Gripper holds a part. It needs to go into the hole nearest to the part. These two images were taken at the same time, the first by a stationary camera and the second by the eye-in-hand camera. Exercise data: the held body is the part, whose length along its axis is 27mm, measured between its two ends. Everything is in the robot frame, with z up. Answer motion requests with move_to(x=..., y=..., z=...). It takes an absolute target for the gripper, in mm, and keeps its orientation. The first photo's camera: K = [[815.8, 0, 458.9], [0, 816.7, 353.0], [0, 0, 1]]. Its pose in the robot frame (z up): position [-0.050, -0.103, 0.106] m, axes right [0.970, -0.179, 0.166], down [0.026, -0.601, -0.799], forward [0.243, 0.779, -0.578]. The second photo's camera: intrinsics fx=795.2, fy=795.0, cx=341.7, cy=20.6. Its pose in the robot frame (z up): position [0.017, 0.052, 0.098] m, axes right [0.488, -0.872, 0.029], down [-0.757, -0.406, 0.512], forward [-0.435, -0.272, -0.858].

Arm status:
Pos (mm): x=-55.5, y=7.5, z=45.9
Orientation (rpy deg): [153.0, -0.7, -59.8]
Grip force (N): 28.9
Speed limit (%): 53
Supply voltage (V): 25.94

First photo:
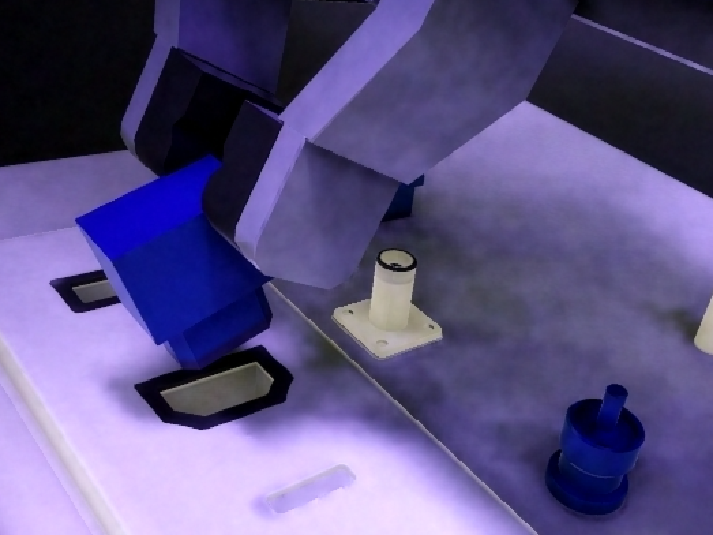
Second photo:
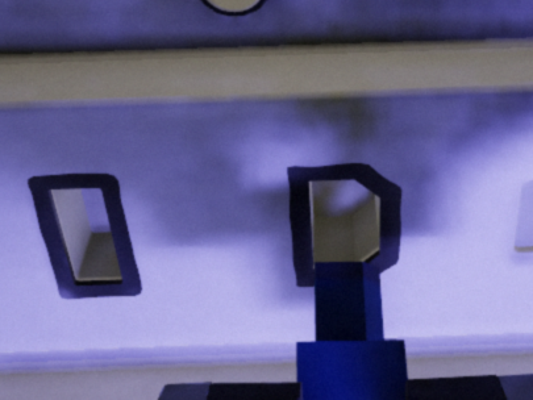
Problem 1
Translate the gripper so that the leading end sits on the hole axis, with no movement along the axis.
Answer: move_to(x=-55.7, y=7.4, z=45.9)
